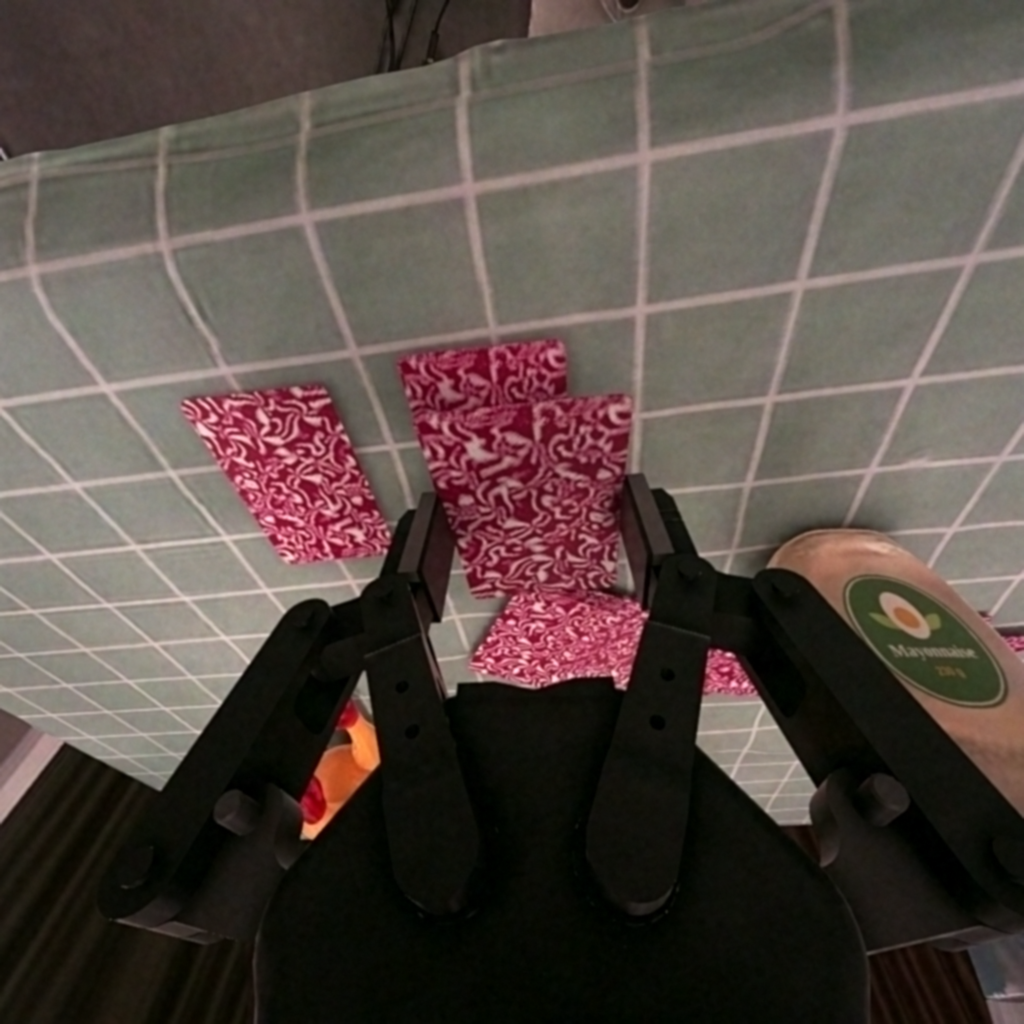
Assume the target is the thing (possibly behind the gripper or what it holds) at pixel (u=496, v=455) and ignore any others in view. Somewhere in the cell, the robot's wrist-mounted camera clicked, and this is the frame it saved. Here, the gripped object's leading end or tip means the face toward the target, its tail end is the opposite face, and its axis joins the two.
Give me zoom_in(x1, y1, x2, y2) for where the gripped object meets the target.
zoom_in(320, 230, 700, 610)
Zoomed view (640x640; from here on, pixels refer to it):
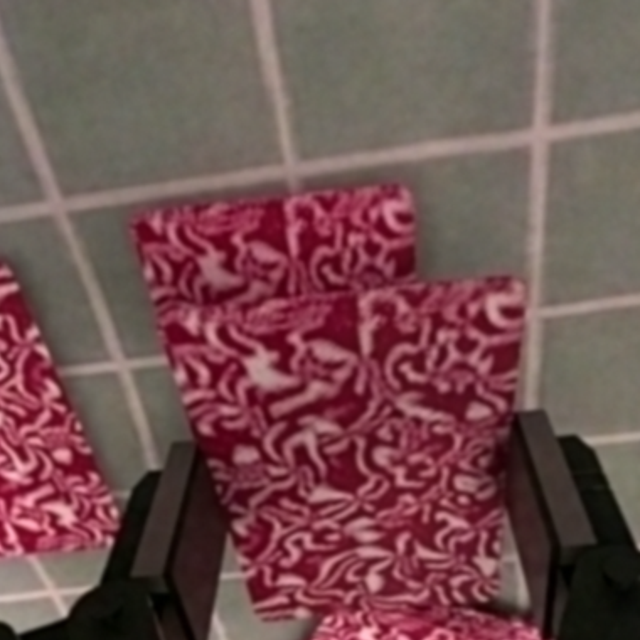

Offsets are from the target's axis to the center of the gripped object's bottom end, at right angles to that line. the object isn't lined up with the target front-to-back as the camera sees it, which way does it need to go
back, away from the camera

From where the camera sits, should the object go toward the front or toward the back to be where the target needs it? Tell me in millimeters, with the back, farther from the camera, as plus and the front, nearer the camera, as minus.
+2.1 mm

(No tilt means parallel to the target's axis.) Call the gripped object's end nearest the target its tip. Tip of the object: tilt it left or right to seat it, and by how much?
Right by 2°

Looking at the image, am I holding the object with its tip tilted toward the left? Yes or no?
Yes

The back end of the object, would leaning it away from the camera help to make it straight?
No

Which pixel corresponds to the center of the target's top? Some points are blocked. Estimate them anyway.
(297, 380)

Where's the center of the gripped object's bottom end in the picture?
(359, 476)

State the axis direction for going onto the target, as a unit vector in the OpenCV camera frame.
[0.02, -0.65, 0.76]

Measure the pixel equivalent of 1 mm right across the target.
4.3

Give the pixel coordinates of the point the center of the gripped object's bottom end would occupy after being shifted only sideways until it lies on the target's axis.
(290, 483)

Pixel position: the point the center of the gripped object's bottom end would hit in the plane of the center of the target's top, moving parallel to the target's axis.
(356, 373)

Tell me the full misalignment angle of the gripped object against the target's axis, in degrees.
6 degrees
